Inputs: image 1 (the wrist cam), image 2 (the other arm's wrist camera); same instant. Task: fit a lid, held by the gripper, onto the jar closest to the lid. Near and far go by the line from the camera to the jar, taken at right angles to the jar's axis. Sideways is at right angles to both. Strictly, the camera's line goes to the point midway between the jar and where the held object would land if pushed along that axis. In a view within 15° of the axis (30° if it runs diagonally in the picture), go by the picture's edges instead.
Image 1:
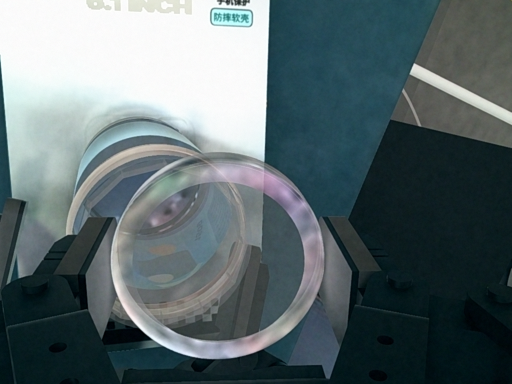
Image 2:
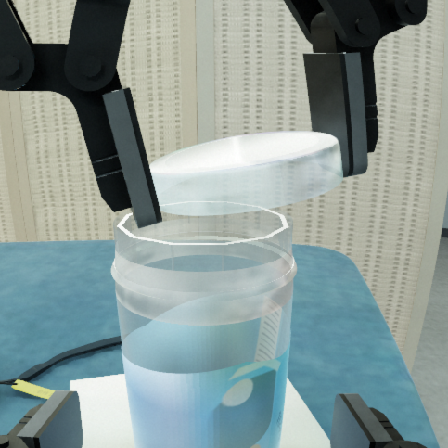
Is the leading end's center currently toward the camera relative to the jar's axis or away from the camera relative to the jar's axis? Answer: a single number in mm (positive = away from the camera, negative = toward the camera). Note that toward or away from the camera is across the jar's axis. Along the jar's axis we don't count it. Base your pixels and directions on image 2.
5
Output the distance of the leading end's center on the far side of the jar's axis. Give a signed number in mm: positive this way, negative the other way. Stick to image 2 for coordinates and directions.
5
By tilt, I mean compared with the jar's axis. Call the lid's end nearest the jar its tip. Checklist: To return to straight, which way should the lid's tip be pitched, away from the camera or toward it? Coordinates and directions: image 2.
The tip should be pitched 3.4° toward the camera.
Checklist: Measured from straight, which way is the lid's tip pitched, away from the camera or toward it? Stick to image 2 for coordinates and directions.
The tip is pitched 3.4° away from the camera.
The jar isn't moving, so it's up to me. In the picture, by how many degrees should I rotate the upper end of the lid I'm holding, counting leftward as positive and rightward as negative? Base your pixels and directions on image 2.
-10.1°
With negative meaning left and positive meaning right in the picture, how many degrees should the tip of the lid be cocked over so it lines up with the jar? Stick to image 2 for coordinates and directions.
-10.1°
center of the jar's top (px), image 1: [164, 245]
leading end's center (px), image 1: [219, 250]
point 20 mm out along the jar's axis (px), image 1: [173, 271]
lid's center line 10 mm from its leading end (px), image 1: [219, 264]
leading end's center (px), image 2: [247, 183]
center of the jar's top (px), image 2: [202, 218]
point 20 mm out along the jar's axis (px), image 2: [201, 150]
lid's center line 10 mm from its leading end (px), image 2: [242, 150]
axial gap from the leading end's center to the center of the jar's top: 10 mm
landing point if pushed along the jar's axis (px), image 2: [247, 215]
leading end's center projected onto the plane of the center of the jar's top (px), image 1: [212, 239]
